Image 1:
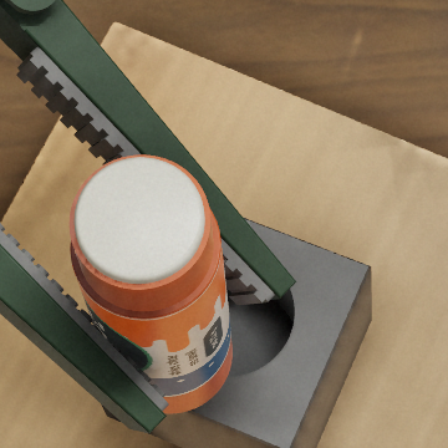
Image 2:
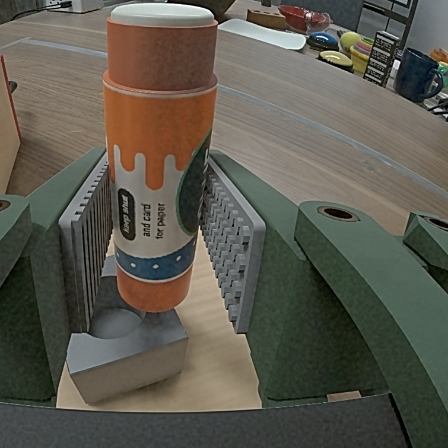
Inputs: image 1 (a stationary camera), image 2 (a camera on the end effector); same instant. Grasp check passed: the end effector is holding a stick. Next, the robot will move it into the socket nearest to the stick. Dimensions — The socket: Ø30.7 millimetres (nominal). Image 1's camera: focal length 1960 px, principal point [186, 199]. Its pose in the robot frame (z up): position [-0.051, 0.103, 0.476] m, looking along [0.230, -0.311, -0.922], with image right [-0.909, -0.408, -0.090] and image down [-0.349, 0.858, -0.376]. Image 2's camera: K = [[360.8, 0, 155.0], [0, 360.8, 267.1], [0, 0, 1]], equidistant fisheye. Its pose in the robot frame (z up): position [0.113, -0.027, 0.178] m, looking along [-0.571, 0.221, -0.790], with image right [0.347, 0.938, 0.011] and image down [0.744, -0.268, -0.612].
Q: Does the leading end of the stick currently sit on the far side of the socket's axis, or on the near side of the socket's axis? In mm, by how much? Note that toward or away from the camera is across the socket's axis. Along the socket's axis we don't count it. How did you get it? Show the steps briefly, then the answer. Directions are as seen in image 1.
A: Image 1: bottom at [170, 353], socket at [227, 312]
Image 2: bottom at [153, 283], socket at [109, 305]
Let g be the gap along the axis, d the offset away from image 1's camera, and s the offset to the right in image 1
s ≈ -14.6 mm
In image 1 it looks -6.1 mm out along the axis: 0.33 g + 0.94 d + 0.05 s = -6.1
In image 2 it looks 5.4 mm out along the axis: 0.53 g - 0.61 d + 0.59 s = 5.4
Solving: g = 14.1 mm, d = -10.7 mm
So: 10.7 mm to the near side
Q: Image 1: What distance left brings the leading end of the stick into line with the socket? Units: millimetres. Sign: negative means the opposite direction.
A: -14.6
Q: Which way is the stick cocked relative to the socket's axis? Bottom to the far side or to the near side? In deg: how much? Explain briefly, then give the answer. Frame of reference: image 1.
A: If it were straight, the stick would be seen about 19° from end-on
It's seen about 15° from end-on
Its back end leans 19 - 15 = 4° to the near side, so its bottom points to the far side
So: 4 degrees to the far side
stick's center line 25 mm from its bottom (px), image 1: [163, 323]
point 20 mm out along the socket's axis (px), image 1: [220, 283]
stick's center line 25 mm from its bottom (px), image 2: [155, 234]
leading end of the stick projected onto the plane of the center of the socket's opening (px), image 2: [153, 303]
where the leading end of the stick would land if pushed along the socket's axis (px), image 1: [176, 372]
